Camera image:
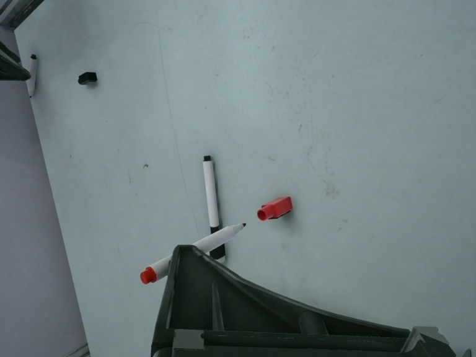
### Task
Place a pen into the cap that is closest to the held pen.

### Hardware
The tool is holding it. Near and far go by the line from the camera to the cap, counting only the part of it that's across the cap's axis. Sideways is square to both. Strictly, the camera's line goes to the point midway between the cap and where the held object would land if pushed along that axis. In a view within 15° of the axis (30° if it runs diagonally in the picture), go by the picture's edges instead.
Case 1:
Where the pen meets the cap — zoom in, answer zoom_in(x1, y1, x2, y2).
zoom_in(200, 180, 300, 280)
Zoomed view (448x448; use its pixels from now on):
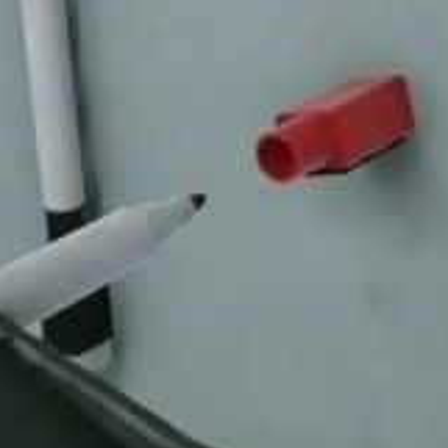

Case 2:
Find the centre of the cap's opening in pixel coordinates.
[276, 158]

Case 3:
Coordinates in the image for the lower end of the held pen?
[203, 197]

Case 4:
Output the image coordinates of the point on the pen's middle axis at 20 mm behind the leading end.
[125, 239]

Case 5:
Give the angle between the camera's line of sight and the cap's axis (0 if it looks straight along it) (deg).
41

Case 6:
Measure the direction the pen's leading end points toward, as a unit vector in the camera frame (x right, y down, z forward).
[0.63, -0.22, 0.75]

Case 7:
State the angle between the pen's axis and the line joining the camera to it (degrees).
44

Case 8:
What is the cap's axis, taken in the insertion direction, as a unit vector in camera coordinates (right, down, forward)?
[0.64, -0.22, 0.74]

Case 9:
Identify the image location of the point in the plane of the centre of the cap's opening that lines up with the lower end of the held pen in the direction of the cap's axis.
[239, 178]

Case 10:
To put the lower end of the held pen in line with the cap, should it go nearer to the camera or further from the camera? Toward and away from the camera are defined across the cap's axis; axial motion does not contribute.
Nearer

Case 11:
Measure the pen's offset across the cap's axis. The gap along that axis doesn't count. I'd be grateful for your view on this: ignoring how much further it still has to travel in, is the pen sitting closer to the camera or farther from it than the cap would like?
farther
